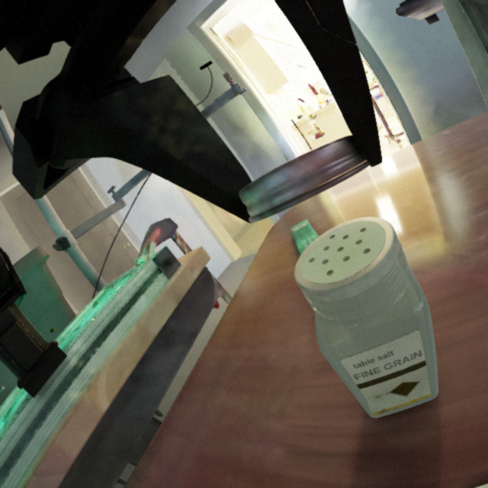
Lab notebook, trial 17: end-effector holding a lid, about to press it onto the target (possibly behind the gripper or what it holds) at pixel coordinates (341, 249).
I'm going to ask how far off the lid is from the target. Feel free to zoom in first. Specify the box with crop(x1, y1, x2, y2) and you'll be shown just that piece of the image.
crop(228, 120, 488, 380)
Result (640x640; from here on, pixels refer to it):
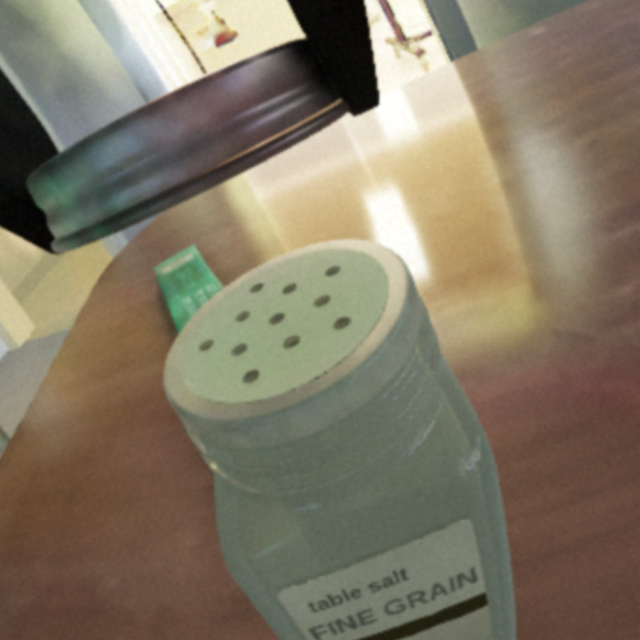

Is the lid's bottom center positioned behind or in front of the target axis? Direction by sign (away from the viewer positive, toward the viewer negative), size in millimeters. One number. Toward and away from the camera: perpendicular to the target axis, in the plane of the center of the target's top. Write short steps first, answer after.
Bottom at (204, 177), target at (278, 318)
Gap along the axis ≈ 21.7 mm
Pushed straight on, it lands at (275, 304)
Its miss has a component of 14.3 px away from the viewer
Scale that way ≈ 3.4 px/mm
Offset = 14.3 / 3.4 = 4.2 mm
Answer: 4.2

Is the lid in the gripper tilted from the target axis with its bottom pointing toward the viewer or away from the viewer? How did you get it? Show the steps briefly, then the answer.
If it were straight, the lid would be seen about 75° from end-on
It's seen about 86° from end-on
Its top leans 86 - 75 = 11° away from the viewer, so its bottom points toward the viewer
Answer: toward

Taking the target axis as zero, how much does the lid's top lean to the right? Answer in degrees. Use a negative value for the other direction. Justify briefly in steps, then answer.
Bottom at (204, 177)
10 mm back along its center line: (170, 110)
If it were straight, that would be at (165, 114)
The difference has a component of 6.2 px to the right
At about 7.5 px/mm, that's 6.2 / 7.5 = 0.8 mm
Its top leans asin(0.8 / 10) = 5° that way, so its bottom points to the left
Answer: 5
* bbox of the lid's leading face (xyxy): [54, 108, 357, 254]
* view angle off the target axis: 60°
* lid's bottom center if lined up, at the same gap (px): (205, 187)
